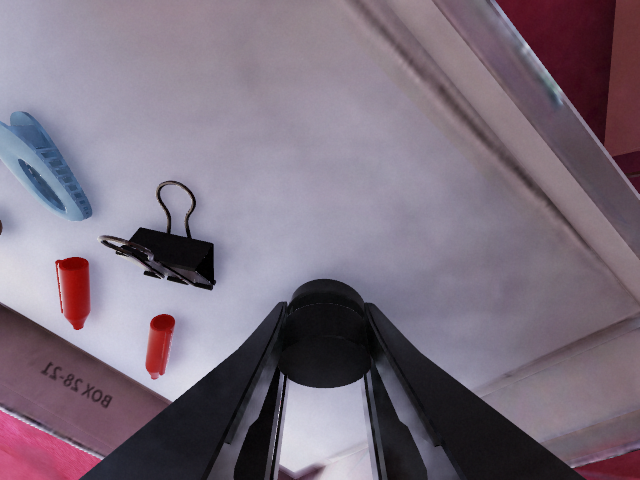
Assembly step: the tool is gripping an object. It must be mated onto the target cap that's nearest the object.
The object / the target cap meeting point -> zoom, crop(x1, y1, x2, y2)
crop(290, 270, 430, 410)
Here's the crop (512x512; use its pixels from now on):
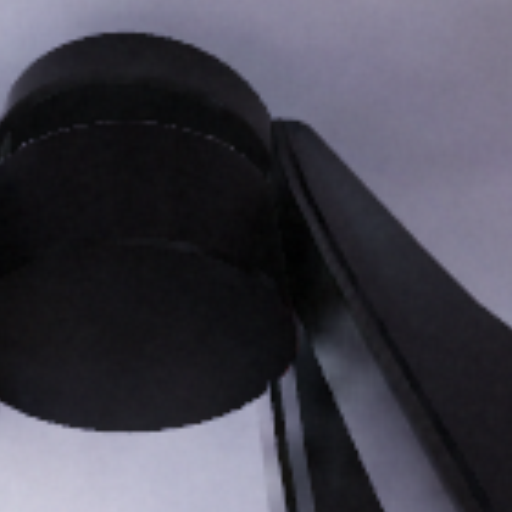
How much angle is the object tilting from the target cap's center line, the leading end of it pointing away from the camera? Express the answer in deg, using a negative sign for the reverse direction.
-8
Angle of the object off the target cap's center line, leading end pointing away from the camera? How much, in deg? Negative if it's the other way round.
-8
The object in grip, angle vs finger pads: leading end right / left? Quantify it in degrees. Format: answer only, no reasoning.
0 degrees
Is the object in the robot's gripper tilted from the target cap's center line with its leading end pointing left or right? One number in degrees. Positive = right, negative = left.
-8
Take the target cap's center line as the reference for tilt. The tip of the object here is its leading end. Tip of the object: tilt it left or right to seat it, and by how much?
Right by 8°
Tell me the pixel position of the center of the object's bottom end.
(125, 224)
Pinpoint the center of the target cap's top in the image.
(129, 194)
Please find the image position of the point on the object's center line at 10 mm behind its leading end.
(126, 317)
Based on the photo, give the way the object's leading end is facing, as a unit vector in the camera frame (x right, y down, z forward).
[0.00, -0.56, 0.83]
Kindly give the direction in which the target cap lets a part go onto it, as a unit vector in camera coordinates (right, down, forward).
[0.13, -0.43, 0.89]
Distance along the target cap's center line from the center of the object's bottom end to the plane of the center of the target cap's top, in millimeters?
3.9 mm
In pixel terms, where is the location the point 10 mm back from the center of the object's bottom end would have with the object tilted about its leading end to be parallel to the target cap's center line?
(112, 306)
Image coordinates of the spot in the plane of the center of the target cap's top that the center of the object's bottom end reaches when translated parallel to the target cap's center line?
(129, 196)
